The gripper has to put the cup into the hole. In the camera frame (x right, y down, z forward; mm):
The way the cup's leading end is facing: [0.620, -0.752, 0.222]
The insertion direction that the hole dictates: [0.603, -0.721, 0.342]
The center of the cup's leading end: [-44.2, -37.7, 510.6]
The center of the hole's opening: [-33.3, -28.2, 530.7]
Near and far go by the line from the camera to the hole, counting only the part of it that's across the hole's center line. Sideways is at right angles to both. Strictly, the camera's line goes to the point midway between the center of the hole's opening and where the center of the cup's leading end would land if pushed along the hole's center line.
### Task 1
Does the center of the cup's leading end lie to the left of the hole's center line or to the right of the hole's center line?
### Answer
Left
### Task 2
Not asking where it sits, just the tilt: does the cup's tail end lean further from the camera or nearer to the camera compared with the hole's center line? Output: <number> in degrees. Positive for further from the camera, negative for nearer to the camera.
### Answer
+7.1
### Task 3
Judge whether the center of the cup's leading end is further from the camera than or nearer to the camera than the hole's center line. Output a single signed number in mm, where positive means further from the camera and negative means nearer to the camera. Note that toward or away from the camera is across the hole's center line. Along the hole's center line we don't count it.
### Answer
-17.4
